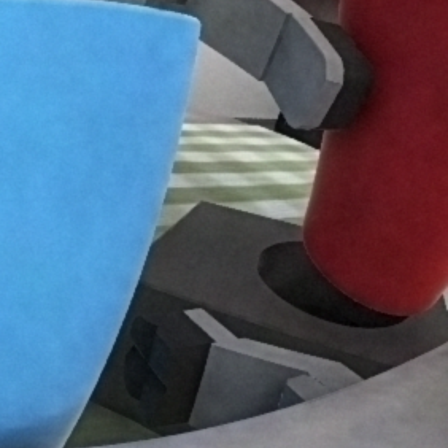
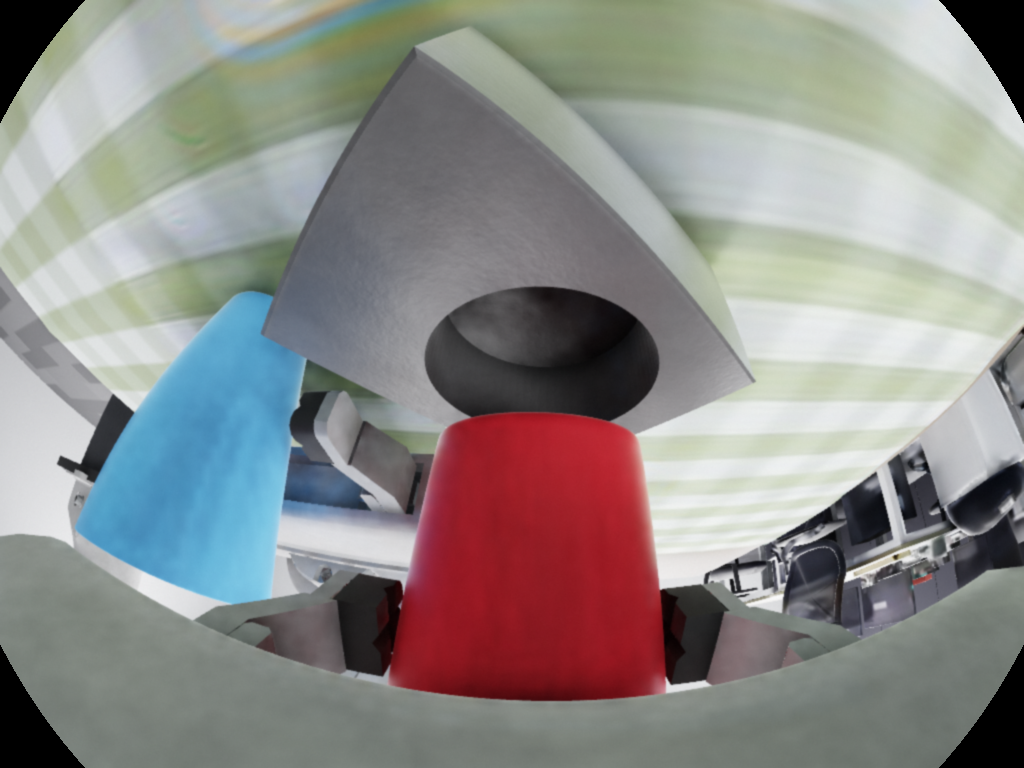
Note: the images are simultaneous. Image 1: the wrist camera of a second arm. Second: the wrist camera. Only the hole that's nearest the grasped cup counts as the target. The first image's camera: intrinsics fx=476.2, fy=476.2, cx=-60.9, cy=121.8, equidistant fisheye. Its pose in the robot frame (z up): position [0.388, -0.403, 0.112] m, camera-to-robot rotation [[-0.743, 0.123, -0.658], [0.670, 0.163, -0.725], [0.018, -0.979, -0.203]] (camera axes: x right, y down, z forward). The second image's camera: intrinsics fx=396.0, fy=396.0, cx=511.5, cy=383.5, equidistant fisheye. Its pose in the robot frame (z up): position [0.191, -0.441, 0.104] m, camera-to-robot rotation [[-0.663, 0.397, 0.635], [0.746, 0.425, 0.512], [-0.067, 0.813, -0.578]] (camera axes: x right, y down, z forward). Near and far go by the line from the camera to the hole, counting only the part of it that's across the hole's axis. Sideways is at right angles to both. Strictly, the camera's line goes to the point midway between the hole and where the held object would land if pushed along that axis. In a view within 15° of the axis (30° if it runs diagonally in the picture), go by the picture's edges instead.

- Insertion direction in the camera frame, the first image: [-0.02, 0.98, 0.20]
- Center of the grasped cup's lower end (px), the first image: [370, 259]
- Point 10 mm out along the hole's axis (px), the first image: [347, 247]
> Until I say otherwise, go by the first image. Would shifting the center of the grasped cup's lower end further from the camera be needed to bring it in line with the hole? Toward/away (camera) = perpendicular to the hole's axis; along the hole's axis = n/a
Yes
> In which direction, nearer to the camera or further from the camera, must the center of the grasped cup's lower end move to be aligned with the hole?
Further
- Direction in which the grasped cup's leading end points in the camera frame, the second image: [0.05, -0.92, 0.38]
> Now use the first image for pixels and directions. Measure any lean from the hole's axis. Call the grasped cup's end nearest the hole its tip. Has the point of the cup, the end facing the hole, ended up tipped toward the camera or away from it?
Away from it
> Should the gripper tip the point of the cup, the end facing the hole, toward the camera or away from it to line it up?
Toward the camera
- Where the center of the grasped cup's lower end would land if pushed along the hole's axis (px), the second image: [540, 402]
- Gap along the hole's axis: 11.1 mm
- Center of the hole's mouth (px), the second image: [541, 376]
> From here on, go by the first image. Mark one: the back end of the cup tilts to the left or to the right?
right
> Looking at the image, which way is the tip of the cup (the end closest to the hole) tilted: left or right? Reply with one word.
left
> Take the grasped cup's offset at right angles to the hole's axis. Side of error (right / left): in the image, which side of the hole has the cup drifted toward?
Right
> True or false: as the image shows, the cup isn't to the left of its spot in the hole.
True
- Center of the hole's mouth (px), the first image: [337, 278]
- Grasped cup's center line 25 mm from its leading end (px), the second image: [535, 547]
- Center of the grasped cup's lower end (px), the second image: [539, 441]
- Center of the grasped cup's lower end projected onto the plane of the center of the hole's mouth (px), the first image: [358, 295]
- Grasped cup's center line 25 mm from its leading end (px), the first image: [408, 177]
